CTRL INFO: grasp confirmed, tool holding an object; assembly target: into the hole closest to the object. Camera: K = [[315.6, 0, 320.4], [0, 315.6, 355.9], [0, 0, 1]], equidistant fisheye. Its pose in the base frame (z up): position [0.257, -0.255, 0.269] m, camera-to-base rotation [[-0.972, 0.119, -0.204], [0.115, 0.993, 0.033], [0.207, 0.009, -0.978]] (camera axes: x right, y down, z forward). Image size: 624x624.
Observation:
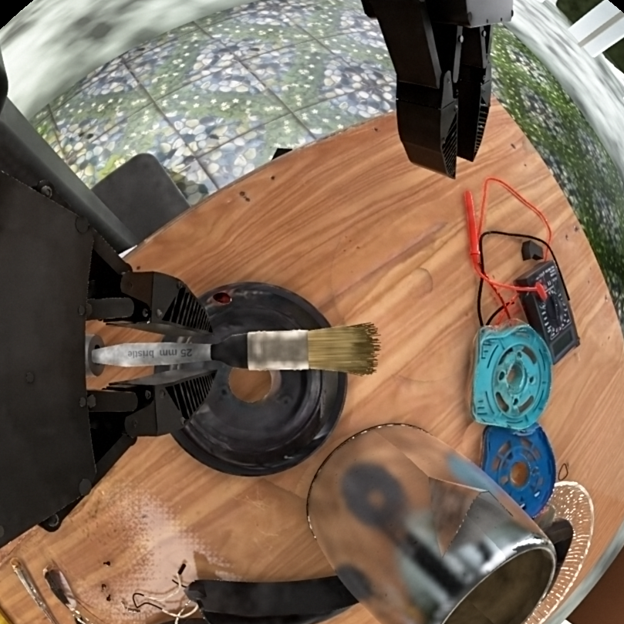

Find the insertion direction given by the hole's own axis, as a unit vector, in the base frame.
[0.99, -0.10, 0.00]
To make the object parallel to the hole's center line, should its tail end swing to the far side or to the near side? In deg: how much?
14° to the far side
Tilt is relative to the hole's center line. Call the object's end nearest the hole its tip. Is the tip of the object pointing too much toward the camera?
No
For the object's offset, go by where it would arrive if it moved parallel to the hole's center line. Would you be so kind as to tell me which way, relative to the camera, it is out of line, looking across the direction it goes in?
Toward the camera
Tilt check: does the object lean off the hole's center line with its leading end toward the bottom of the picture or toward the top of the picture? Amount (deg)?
1° down
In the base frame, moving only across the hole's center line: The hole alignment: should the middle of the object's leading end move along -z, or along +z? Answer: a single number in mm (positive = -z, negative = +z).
7.0
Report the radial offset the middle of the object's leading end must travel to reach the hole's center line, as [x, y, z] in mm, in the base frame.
[0.0, -0.4, -7.0]
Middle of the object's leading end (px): [94, 356]
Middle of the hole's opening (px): [97, 355]
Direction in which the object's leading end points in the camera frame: [-1.00, 0.02, 0.03]
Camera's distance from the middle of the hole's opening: 24.7 cm
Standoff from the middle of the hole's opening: 1.4 mm
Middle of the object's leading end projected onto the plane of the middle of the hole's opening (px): [92, 356]
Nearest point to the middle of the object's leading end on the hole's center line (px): [98, 355]
